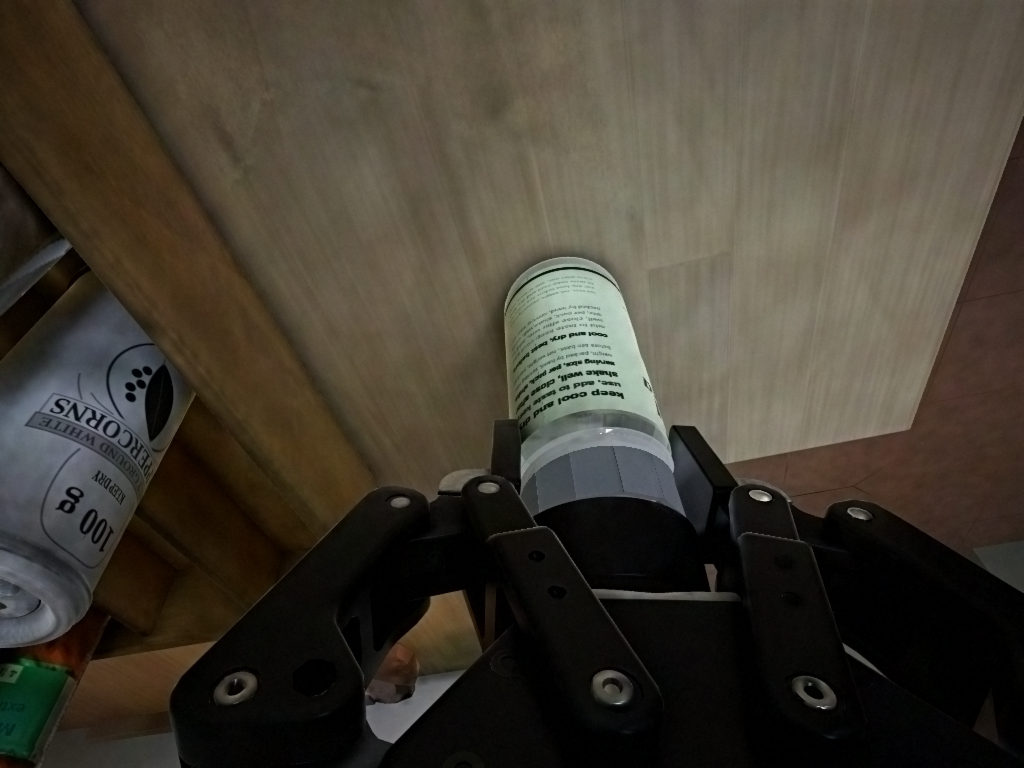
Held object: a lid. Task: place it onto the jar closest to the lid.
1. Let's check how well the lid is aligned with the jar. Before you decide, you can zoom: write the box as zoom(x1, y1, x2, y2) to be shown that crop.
zoom(410, 390, 760, 740)
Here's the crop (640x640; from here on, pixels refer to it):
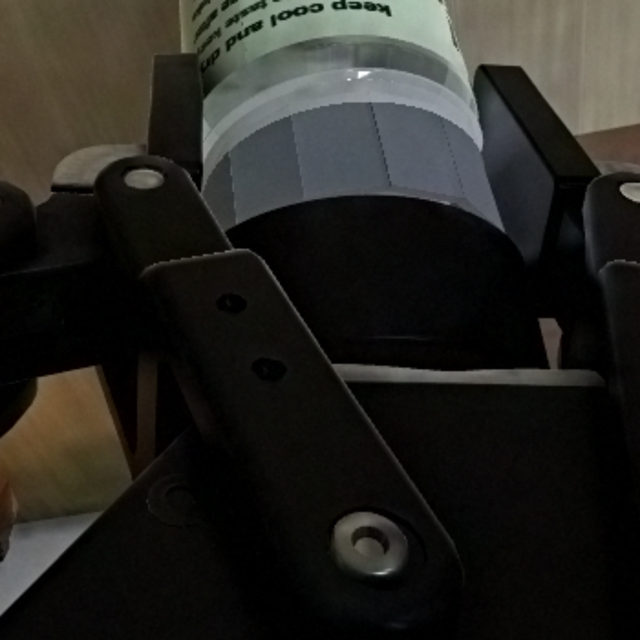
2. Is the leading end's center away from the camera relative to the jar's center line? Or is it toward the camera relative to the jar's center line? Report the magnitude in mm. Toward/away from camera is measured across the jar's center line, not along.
0 mm
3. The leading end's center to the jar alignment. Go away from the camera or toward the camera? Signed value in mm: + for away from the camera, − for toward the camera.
0
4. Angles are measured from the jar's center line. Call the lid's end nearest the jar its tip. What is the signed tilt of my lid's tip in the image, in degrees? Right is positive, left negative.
3.7°
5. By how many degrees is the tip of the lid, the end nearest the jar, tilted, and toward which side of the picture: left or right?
3.7° to the right
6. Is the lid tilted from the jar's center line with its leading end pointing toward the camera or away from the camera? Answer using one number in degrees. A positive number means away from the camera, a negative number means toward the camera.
-0.9
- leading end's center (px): (350, 293)
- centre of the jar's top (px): (358, 276)
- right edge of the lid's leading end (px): (527, 274)
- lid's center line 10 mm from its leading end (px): (357, 360)
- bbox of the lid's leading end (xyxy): [178, 193, 525, 371]
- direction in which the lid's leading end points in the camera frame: [0.01, -0.70, 0.72]
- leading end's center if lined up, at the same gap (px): (362, 292)
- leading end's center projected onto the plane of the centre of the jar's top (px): (346, 276)
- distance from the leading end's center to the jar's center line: 2 mm
